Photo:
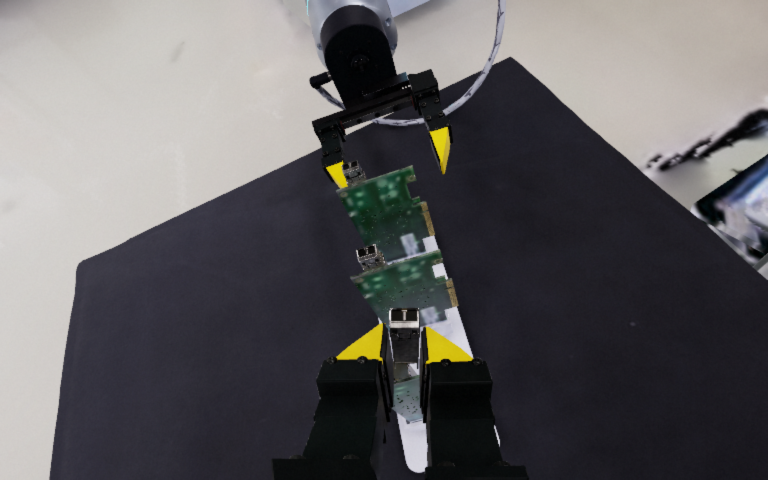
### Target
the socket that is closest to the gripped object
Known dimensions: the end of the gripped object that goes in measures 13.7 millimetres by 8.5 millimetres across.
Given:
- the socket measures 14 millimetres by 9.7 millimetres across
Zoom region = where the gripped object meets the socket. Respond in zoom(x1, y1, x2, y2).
zoom(360, 320, 460, 420)
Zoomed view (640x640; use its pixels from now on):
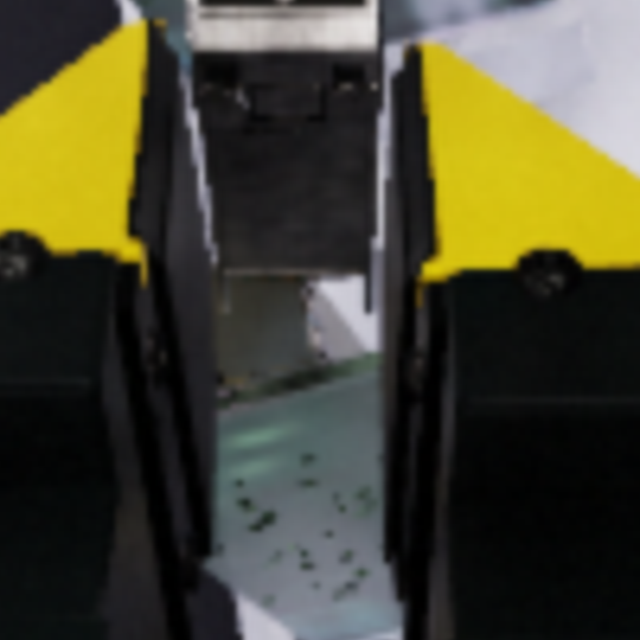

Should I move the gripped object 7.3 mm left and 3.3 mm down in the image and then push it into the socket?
Not yet. Tilt the gripped object's upper end 11° left and 5° down in the image, pivoting on its leading end. Turn it 12° counterclockwise, as seen from its upper end. Then make that move, and guide it straight in.

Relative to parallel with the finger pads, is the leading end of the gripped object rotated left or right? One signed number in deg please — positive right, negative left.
0

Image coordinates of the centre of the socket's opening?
(226, 324)

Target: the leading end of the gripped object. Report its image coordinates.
(297, 270)

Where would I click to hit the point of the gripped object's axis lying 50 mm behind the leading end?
(285, 18)

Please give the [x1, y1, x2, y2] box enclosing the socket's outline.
[141, 250, 314, 400]

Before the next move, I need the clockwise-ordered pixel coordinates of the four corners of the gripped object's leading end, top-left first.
(219, 223), (374, 224), (376, 318), (218, 317)

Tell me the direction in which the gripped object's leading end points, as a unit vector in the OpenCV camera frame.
[0.06, 0.61, 0.79]

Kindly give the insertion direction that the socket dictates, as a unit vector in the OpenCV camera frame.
[0.25, 0.52, 0.82]

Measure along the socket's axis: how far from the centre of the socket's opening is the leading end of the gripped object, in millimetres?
3.7 mm

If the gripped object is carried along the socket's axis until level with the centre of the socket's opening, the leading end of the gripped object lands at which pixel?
(305, 281)

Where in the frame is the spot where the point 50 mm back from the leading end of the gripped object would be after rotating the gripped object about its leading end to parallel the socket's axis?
(156, 83)
